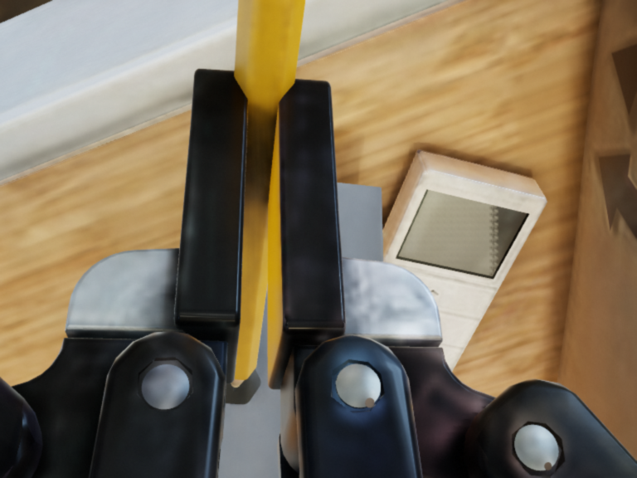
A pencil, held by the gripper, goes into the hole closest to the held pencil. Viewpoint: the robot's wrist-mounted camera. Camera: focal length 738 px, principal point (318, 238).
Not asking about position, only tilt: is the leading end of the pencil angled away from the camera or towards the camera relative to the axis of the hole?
towards
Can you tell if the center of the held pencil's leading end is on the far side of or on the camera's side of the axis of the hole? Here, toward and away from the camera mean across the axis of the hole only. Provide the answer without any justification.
camera's side
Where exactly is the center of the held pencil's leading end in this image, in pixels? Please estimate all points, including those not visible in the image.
(235, 390)
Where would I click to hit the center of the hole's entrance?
(234, 380)
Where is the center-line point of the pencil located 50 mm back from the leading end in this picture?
(248, 253)
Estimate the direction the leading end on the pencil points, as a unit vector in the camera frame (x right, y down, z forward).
[-0.13, 0.63, 0.77]
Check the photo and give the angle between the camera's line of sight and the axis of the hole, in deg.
24 deg
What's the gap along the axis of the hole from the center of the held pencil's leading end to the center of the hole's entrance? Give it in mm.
1.4 mm
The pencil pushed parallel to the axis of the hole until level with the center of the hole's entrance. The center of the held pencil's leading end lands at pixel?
(234, 393)
